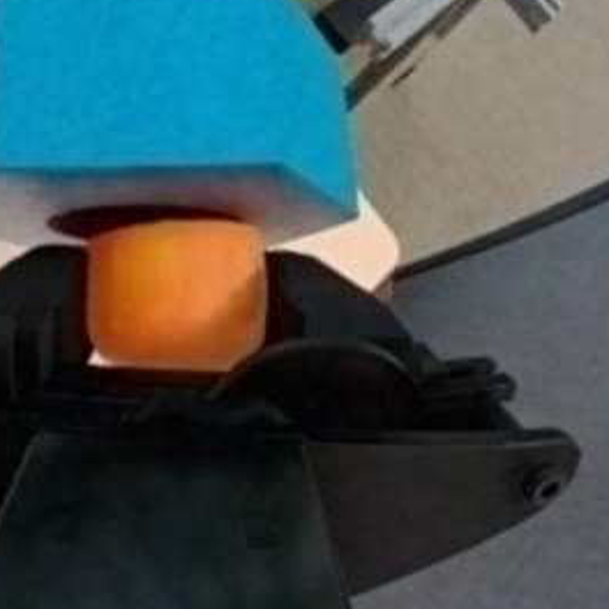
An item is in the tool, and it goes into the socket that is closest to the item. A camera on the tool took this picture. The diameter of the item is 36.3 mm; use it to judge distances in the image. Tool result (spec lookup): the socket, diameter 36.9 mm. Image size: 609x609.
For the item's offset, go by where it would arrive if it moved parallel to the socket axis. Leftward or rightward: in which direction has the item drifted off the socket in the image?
Rightward

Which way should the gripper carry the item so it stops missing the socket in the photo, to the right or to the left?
It should carry it to the left.

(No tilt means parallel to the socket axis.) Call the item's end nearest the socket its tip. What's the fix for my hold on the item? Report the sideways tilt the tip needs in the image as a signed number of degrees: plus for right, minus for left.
3°
